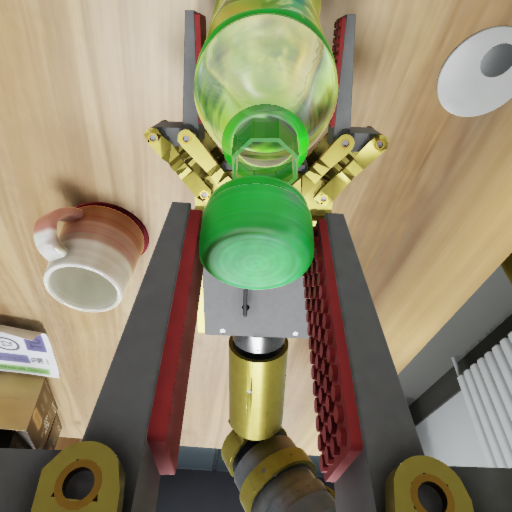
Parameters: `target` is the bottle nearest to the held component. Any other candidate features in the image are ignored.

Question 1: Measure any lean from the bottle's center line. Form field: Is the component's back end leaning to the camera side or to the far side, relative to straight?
The back end leans 6.4° to the far side.
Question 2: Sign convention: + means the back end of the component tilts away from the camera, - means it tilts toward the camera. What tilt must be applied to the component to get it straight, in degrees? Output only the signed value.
-6.4
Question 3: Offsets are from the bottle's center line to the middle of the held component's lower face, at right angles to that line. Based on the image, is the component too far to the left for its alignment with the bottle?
Yes
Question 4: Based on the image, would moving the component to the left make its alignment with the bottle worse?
Yes
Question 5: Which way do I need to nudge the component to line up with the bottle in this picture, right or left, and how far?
Right, 2.1 mm
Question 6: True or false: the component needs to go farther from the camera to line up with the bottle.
True
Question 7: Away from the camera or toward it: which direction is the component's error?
Toward the camera.
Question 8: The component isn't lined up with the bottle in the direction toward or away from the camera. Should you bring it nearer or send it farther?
Farther
